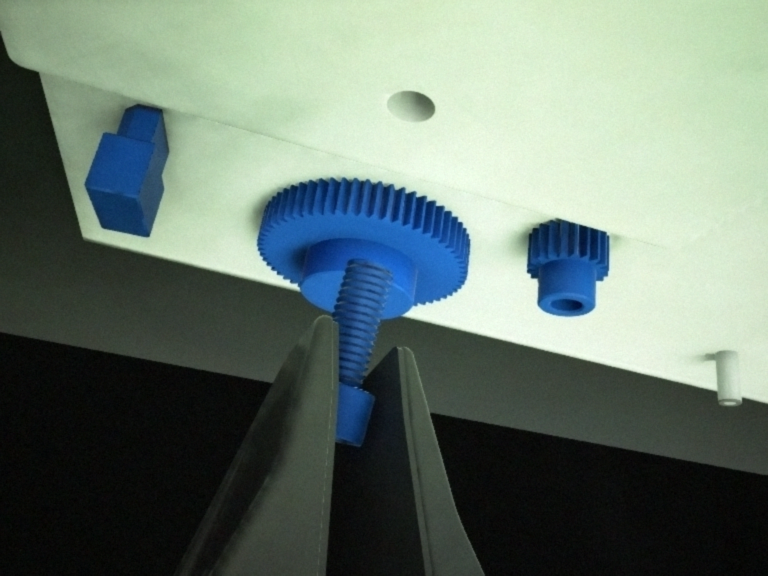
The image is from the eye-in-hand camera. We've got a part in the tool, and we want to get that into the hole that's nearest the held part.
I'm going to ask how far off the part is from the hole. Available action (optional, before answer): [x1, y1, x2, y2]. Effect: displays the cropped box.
[120, 0, 540, 420]
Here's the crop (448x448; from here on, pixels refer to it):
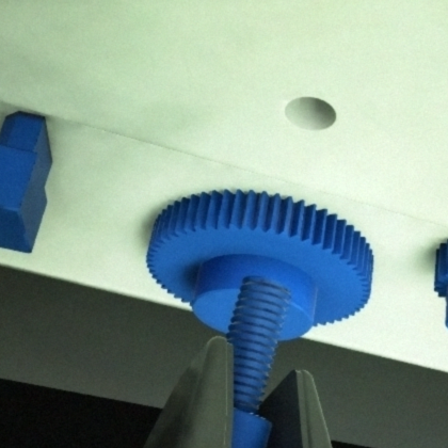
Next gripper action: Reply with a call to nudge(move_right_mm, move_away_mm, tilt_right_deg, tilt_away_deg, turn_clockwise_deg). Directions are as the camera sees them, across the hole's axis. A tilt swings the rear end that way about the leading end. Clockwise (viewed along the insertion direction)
nudge(2.5, 3.0, 7, -8, 0)
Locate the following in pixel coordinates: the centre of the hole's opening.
[310, 114]
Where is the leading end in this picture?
[267, 286]
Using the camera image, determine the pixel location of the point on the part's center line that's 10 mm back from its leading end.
[250, 347]
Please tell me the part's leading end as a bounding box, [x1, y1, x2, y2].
[242, 275, 293, 296]
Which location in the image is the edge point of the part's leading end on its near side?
[268, 278]
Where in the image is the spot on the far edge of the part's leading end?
[267, 293]
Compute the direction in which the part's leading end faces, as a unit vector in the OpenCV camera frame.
[0.26, -0.93, 0.27]
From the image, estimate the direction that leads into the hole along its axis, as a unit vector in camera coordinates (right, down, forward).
[0.14, -0.90, 0.40]
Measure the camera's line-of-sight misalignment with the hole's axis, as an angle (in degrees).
51
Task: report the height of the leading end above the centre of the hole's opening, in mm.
35.7
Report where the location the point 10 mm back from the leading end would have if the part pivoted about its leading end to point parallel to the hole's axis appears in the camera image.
[257, 346]
